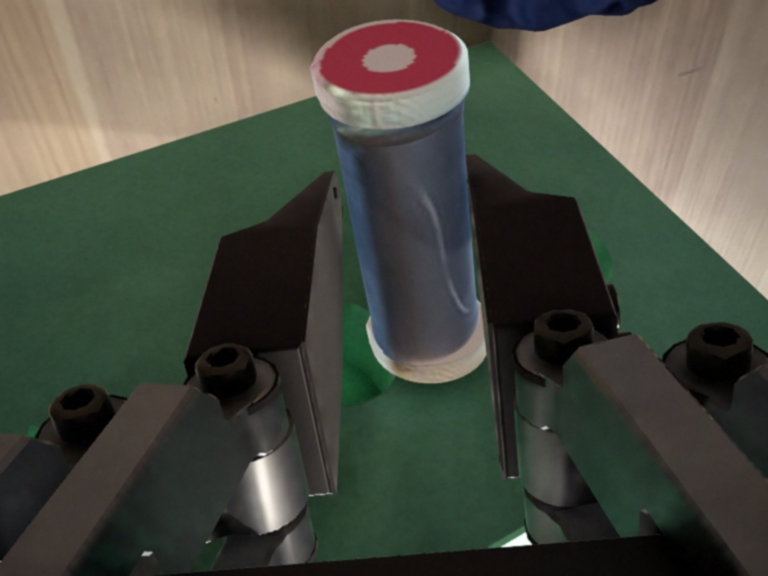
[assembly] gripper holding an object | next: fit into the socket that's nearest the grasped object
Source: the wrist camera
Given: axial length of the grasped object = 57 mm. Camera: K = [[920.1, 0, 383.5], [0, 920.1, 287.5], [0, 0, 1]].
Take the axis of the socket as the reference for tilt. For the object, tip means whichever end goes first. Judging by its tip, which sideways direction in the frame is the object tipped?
Right

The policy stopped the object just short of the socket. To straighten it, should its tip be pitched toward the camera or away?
Its tip should be pitched away from the camera.

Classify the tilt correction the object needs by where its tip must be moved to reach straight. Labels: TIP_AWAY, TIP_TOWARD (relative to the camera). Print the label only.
TIP_AWAY

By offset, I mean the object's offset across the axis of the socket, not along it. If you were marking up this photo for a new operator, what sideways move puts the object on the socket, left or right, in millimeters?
Left, 17 mm

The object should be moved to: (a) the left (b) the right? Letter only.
a

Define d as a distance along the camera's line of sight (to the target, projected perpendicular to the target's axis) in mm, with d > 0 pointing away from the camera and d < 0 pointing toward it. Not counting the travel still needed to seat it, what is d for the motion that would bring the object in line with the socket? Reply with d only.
2

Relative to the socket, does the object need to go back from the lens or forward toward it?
Back from the lens, 2 mm.
